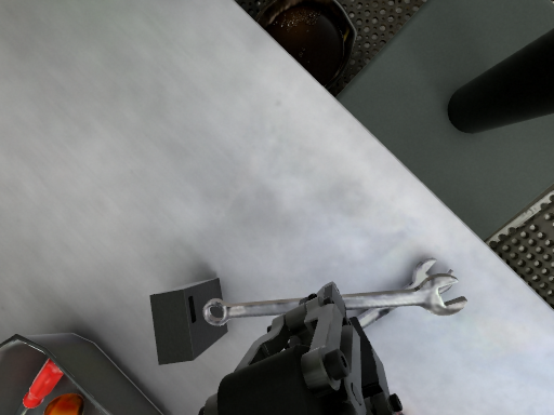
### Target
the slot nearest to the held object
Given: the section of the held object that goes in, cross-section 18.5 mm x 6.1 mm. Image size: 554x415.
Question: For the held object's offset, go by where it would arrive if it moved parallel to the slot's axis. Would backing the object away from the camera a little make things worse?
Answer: No
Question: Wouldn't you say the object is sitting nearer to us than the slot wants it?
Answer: Yes
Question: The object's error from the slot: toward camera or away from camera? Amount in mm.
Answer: Toward camera, 9.9 mm.
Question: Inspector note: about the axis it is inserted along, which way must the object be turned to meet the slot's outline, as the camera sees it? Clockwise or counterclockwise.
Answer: clockwise
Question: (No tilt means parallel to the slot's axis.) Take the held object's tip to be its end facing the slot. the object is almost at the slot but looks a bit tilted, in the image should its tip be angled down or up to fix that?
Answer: its tip should be angled down.
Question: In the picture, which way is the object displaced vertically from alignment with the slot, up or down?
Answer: Down
